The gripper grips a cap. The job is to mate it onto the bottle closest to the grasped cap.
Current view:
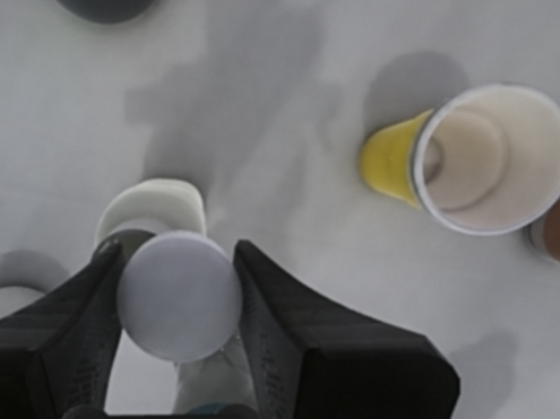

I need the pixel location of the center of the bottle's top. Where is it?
(134, 274)
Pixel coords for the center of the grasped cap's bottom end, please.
(180, 286)
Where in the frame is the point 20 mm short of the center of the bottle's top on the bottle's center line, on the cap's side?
(123, 296)
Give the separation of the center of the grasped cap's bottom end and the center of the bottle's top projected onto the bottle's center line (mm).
3 mm
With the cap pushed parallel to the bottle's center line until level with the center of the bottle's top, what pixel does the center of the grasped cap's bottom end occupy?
(180, 283)
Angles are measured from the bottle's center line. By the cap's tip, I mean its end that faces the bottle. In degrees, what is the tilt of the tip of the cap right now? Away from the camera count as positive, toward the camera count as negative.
+6°
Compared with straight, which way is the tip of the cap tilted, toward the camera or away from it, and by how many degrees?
Away from the camera, 6°
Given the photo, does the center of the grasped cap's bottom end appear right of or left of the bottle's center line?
right
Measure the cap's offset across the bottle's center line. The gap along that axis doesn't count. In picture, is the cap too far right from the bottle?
Yes
